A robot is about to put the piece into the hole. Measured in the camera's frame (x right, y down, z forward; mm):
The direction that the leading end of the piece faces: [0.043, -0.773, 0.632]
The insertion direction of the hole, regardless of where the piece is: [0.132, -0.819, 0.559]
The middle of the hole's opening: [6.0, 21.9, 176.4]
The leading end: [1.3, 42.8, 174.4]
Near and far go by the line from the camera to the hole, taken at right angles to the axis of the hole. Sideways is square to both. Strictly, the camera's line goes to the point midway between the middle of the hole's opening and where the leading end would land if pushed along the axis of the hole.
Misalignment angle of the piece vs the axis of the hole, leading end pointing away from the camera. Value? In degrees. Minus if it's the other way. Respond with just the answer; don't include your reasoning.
+5
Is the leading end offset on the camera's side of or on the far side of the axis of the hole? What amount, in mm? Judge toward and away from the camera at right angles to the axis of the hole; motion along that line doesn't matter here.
far side, 10.1 mm
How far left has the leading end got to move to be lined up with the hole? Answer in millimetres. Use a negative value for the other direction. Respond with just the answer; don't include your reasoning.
-1.8
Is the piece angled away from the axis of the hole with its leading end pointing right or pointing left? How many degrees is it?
left, 5 degrees
